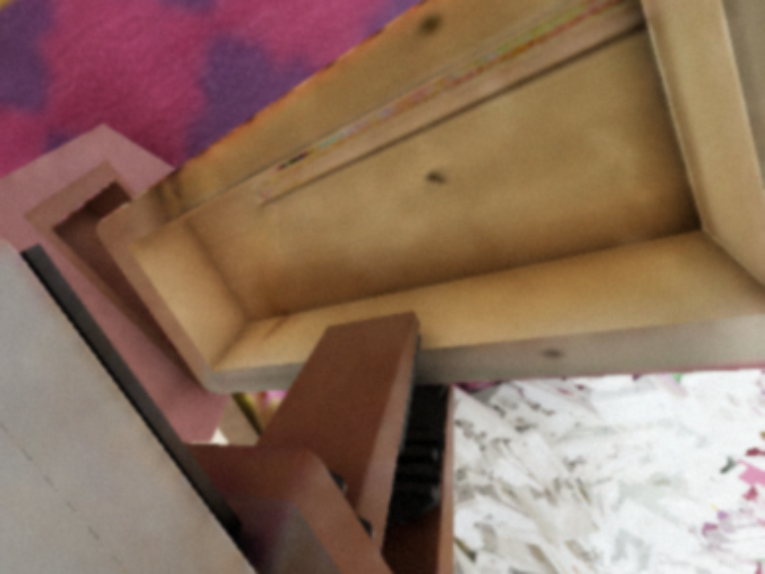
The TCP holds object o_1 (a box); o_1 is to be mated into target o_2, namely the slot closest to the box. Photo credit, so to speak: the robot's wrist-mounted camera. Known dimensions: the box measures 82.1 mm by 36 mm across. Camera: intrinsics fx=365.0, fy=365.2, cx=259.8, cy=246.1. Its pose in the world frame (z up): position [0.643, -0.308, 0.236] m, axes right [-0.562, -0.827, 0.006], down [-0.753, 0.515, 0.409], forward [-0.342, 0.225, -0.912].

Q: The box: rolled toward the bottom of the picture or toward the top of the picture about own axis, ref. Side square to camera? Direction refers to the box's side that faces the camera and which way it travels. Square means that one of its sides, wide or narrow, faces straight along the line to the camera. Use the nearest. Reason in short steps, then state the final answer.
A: Across its leading end, its midline runs from (129, 213) to (227, 360)
Square to the camera, that would run from (153, 206) to (209, 378)
So it's rolled about 19° toward the bottom of the picture
=> down

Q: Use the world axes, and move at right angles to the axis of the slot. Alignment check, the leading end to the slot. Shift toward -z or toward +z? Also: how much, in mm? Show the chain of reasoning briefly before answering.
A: Move toward the bottom of the picture ≈ -9.9 mm, along [-0.91, 0.15, 0.38]
Move away from the viewer ≈ 0.8 mm, along [-0.41, -0.34, -0.85]
z: -9.9 × 0.38 + 0.8 × -0.85 = -4.4 mm
=> -z, 4.4 mm

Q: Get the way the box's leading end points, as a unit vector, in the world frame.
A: [0.00, 0.89, -0.45]

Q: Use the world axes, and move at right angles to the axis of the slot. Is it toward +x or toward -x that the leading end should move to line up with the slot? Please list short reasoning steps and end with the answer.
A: Move toward the bottom of the picture ≈ -9.9 mm, along [-0.91, 0.15, 0.38]
Move away from the viewer ≈ 0.8 mm, along [-0.41, -0.34, -0.85]
x: -9.9 × -0.91 + 0.8 × -0.41 = 8.7 mm
=> +x

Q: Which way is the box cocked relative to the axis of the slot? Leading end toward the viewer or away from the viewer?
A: away

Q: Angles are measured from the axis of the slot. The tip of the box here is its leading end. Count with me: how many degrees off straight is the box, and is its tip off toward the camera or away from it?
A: 5 degrees, away from the camera.

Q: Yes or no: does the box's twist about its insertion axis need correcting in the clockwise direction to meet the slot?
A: No

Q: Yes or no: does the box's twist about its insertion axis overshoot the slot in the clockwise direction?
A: Yes

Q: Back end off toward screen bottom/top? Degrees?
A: Toward screen bottom, 2°

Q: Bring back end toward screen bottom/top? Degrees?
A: Toward screen top, 2°

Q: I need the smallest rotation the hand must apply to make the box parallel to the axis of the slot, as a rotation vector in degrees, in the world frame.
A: [5, 0, 0]
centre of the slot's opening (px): (156, 277)
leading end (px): (181, 291)
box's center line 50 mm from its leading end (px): (268, 261)
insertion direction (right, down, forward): [-0.77, 0.32, 0.55]
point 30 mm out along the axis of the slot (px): (201, 256)
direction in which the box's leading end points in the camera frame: [-0.74, 0.28, 0.62]
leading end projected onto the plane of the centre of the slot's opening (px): (163, 297)
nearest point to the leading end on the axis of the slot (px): (173, 269)
